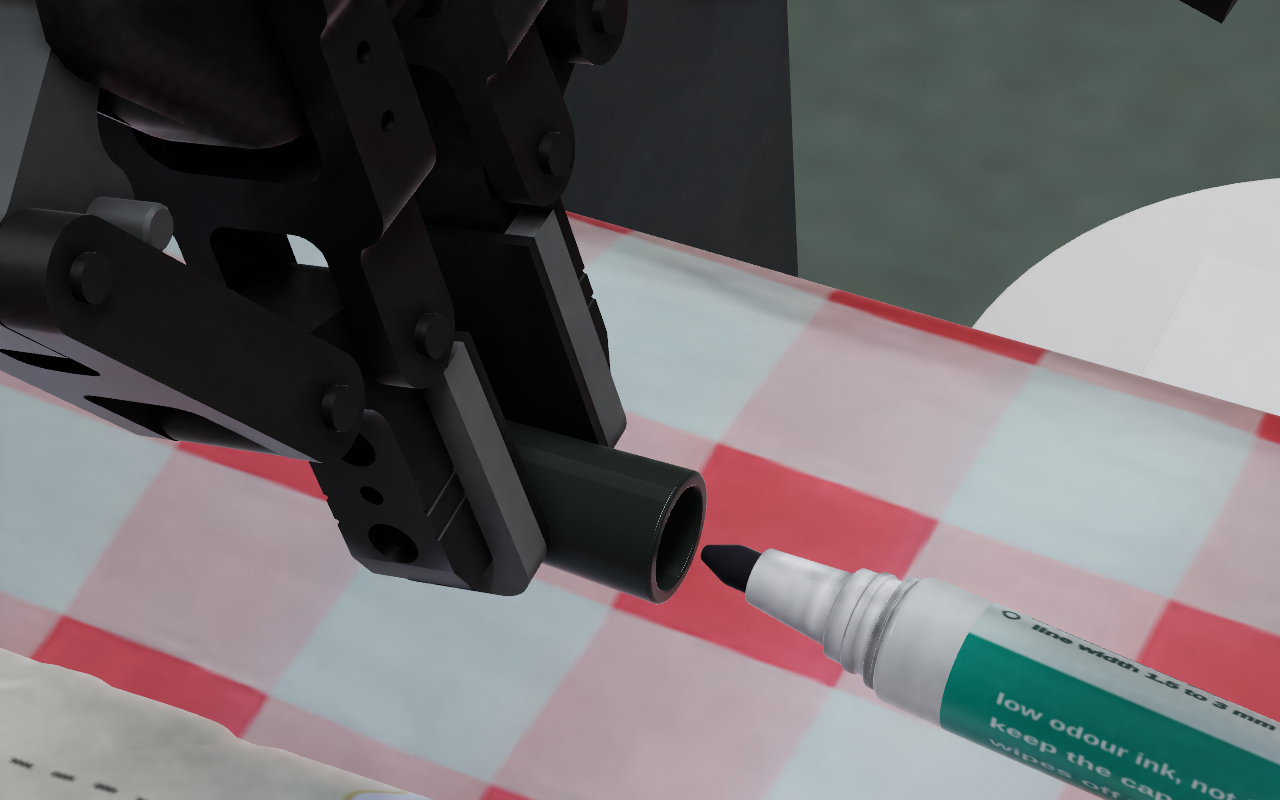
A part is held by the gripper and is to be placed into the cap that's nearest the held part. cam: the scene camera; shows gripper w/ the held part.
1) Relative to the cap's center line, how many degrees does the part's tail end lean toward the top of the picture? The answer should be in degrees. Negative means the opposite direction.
-5
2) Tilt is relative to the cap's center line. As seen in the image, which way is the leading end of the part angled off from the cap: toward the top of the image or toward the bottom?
top
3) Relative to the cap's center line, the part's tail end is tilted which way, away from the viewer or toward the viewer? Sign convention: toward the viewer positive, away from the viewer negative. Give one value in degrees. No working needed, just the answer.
1
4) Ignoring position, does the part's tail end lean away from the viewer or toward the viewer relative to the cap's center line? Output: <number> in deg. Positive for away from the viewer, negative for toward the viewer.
-1
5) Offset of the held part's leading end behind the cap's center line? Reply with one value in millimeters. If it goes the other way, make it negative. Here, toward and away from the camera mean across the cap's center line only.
4.8
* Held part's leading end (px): (703, 551)
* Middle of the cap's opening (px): (679, 538)
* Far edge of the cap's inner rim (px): (694, 543)
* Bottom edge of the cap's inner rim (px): (662, 590)
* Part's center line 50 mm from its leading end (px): (1084, 715)
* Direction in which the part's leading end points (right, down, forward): [-0.87, -0.36, 0.34]
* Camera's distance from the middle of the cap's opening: 47.7 cm
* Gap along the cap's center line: 1.8 mm
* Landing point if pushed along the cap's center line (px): (689, 547)
